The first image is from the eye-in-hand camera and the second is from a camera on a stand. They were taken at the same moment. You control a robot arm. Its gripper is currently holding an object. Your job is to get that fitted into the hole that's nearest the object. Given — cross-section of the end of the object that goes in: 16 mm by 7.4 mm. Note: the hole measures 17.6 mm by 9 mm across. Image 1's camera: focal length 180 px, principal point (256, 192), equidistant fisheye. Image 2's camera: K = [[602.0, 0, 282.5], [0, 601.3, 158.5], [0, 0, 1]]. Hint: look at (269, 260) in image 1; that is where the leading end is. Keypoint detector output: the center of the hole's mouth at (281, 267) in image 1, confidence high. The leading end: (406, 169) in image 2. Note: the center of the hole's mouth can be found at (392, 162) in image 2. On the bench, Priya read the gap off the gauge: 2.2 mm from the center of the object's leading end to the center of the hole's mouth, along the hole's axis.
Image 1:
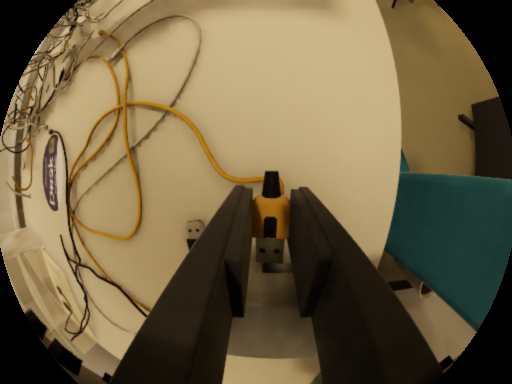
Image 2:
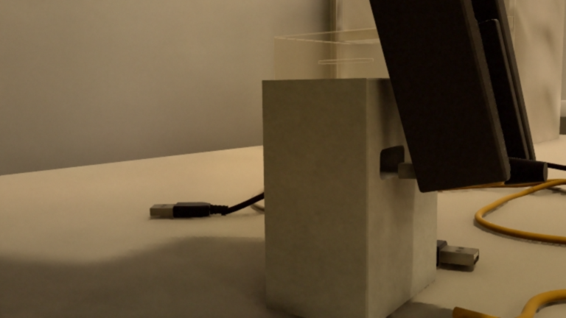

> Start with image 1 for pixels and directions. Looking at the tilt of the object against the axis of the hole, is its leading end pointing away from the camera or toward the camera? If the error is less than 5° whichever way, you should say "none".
none

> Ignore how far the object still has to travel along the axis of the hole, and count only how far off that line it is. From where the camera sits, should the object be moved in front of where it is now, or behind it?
in front

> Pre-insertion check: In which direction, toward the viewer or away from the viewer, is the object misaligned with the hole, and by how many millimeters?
Away from the viewer, 3 mm

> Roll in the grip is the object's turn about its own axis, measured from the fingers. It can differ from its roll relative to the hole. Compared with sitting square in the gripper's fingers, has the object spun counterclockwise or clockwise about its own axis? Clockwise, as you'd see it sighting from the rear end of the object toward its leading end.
Clockwise

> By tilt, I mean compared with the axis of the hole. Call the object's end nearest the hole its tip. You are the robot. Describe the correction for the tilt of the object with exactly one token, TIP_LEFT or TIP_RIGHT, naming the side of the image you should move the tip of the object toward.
TIP_RIGHT

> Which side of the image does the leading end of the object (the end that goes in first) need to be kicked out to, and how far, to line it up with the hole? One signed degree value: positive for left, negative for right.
-1.8°

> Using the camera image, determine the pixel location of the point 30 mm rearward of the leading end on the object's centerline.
(271, 194)

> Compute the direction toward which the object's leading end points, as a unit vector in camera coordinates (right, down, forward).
[0.00, 0.99, 0.17]

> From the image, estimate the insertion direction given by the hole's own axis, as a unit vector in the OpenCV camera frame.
[0.02, 0.99, 0.11]

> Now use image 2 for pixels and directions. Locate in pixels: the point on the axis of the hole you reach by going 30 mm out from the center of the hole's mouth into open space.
(497, 168)

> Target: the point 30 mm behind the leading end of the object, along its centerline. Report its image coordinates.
(509, 171)

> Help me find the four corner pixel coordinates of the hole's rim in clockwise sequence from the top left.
(379, 149), (404, 144), (404, 173), (379, 181)

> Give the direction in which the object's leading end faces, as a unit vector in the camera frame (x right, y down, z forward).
[-0.81, -0.01, 0.59]

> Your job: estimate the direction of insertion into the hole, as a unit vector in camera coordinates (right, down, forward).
[-0.83, -0.05, 0.56]

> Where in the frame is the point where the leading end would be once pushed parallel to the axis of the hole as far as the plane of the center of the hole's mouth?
(399, 168)

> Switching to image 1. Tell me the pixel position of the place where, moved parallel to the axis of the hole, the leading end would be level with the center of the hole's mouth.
(269, 264)
